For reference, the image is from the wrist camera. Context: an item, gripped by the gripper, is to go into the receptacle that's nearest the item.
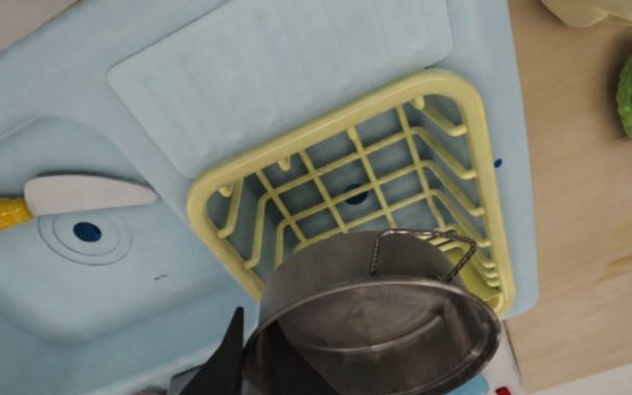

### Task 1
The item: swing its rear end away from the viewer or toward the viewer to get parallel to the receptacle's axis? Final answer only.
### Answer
toward
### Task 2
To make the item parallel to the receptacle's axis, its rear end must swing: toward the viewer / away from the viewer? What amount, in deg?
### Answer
toward, 3°
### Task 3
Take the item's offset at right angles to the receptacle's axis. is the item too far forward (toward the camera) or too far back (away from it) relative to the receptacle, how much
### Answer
too far forward, 19 mm
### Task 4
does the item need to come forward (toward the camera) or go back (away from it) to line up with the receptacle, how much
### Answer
back, 19 mm
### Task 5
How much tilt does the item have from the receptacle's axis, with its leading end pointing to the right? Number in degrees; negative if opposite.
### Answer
+3
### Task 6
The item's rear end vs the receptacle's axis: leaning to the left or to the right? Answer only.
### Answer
left
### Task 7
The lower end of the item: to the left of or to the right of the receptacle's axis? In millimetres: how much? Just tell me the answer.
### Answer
left, 13 mm
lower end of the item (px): [358, 298]
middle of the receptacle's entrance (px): [376, 268]
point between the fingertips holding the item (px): [254, 319]
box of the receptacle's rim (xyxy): [186, 77, 508, 374]
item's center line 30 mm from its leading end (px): [370, 361]
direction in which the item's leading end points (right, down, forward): [-0.06, -0.64, 0.77]
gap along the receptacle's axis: 32 mm
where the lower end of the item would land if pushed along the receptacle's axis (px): [347, 250]
